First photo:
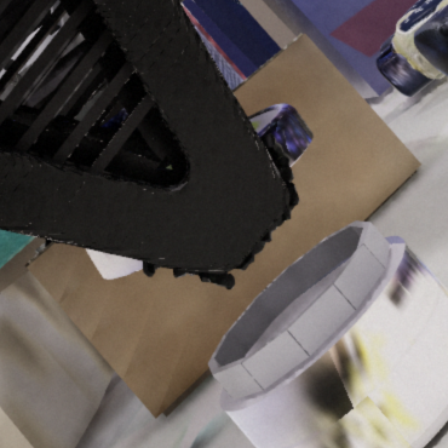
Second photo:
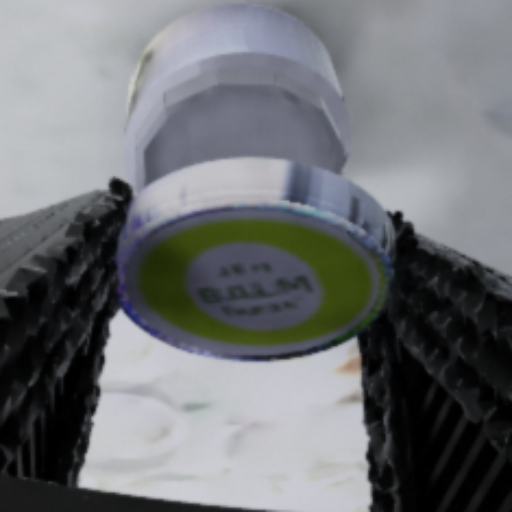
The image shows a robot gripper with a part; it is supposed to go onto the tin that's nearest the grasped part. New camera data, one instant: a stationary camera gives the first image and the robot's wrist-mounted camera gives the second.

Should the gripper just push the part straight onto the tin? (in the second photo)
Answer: Not yet. Tilt the part's rear end 7.7° right and 5.7° toward the camera, pivoting on its leading end. Then guide it straight on.
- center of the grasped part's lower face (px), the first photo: (208, 203)
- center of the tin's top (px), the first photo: (288, 292)
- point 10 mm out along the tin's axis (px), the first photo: (247, 246)
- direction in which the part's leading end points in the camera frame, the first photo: [0.55, 0.83, 0.02]
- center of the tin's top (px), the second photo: (240, 172)
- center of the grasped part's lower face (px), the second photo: (253, 256)
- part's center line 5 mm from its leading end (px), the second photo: (251, 284)
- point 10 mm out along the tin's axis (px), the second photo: (244, 213)
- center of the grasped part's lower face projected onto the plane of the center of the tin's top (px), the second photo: (243, 171)
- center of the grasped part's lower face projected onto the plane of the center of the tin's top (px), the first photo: (286, 293)
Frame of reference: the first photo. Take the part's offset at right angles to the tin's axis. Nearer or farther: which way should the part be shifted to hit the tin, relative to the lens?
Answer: Nearer
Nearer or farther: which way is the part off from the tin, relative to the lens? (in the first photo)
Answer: Farther
